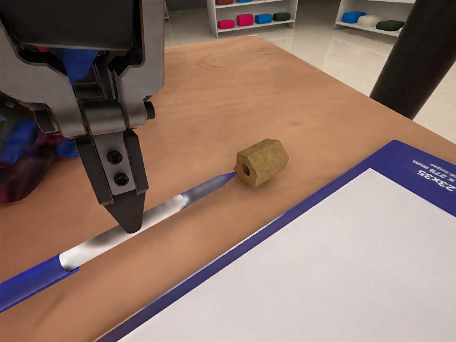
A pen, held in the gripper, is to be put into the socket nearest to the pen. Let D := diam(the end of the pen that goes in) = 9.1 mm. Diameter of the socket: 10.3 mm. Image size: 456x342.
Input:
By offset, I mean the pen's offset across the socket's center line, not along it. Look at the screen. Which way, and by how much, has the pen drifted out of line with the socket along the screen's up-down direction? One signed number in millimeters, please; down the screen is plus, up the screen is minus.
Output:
-1 mm

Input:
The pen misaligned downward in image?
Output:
No

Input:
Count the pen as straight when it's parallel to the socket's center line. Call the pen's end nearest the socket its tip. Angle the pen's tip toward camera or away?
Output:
toward

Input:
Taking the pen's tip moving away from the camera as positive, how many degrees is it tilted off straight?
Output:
8°

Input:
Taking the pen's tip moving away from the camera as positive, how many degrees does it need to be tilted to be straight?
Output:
-8°

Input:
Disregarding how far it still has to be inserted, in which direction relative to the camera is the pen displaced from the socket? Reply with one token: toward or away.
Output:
away

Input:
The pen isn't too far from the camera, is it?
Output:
Yes, it is.
